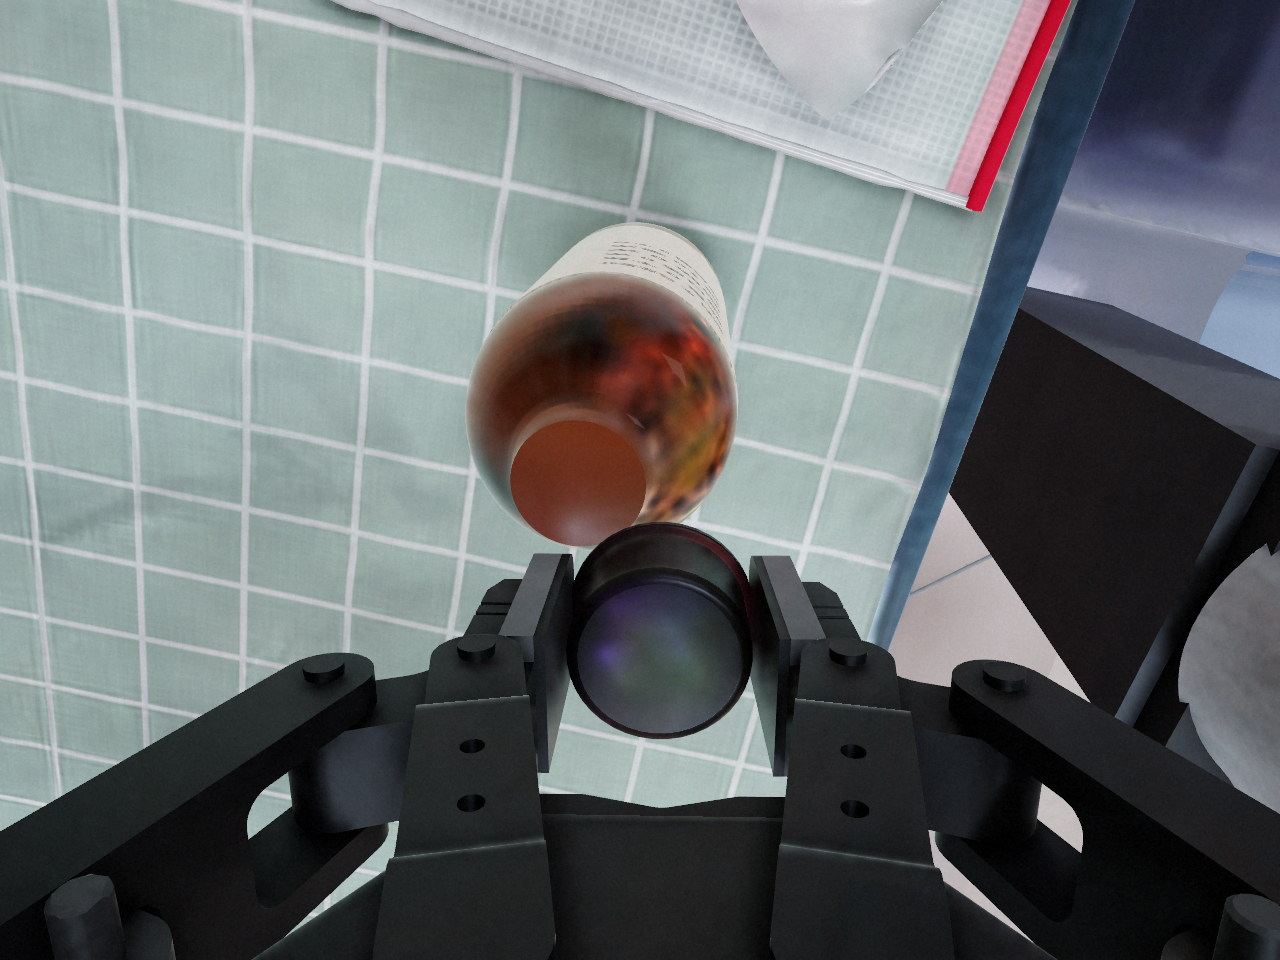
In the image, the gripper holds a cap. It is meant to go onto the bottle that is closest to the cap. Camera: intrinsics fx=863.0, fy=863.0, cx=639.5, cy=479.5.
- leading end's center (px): (661, 607)
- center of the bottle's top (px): (577, 485)
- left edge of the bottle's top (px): (509, 472)
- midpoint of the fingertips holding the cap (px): (660, 617)
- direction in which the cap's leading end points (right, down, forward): [0.04, -0.26, 0.96]
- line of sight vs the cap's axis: 24°
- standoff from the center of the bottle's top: 13.9 mm
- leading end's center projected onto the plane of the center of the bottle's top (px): (664, 571)
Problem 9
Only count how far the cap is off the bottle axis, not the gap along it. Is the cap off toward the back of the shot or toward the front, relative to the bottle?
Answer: Toward the back
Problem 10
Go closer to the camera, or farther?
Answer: Closer.
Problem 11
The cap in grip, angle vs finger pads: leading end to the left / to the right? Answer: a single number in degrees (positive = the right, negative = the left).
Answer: +1
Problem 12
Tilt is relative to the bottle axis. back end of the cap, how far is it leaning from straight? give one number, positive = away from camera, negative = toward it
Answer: -7°
